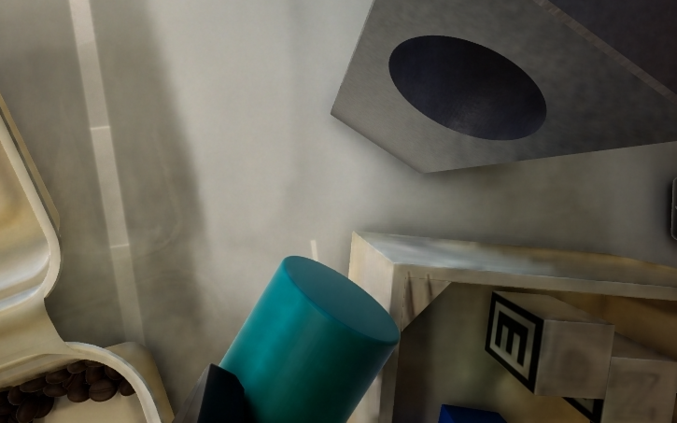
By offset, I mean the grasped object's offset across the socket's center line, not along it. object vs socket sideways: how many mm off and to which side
1.7 mm, right
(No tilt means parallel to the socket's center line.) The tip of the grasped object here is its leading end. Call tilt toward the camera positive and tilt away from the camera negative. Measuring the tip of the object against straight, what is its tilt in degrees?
+4°
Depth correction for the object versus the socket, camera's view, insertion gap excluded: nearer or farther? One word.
farther
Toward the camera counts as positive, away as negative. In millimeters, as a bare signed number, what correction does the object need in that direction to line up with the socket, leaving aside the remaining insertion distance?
-1.7
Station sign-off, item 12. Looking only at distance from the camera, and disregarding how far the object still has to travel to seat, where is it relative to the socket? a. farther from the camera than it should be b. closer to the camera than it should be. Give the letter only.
b
